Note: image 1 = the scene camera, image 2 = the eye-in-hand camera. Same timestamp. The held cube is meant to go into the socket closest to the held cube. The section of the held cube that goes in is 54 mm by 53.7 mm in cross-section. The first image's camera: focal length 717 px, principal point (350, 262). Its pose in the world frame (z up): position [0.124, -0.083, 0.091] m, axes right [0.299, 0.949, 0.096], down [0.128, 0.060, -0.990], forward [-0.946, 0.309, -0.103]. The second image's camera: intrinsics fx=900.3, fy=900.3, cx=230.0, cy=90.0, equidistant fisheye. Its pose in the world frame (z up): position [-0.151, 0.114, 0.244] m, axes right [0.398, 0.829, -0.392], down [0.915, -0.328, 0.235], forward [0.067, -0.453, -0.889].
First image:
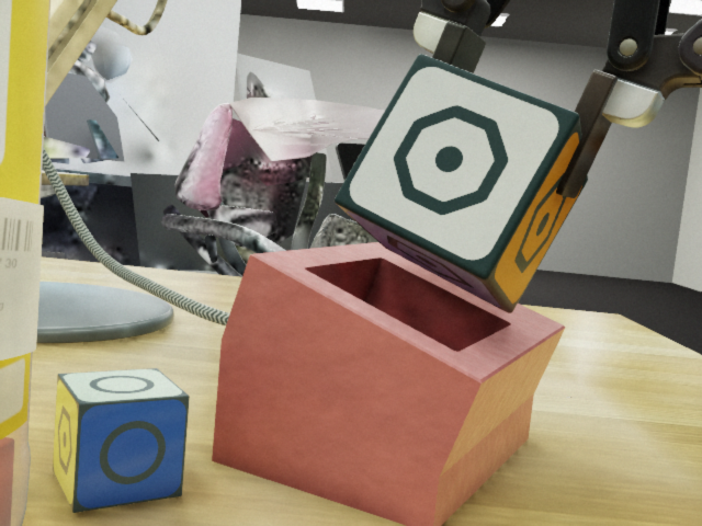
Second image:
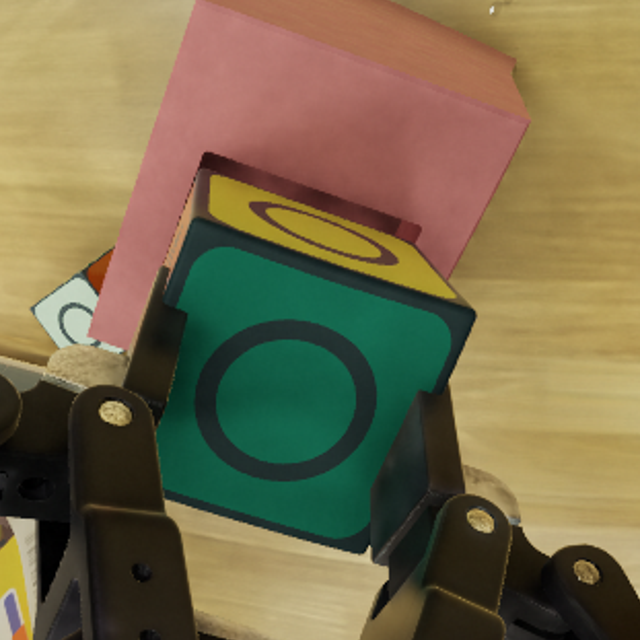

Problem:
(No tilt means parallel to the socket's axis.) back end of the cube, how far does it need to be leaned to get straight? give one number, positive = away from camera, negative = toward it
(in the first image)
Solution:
-18.5°
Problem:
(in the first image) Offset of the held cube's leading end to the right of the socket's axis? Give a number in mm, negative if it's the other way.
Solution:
-1
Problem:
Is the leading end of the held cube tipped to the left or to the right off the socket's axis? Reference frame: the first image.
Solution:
left
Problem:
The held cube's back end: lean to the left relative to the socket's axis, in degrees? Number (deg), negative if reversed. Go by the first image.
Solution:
-7.7
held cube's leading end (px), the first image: (426, 261)
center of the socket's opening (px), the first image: (413, 297)
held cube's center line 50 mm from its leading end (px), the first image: (503, 129)
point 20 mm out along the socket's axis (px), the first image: (436, 242)
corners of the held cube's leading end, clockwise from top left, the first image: (330, 200), (485, 279), (512, 315), (383, 247)
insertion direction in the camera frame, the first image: [-0.34, 0.90, 0.26]
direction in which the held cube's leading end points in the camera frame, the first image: [-0.50, 0.86, -0.05]
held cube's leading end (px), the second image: (269, 309)
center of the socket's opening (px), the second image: (276, 279)
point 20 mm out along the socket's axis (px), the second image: (269, 328)
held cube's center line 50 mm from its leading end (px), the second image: (284, 392)
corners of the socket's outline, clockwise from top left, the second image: (204, 149), (424, 227), (338, 390), (141, 324)
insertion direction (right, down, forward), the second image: [0.12, -0.37, 0.92]
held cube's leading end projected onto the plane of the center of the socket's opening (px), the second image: (274, 279)
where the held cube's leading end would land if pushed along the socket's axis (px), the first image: (411, 296)
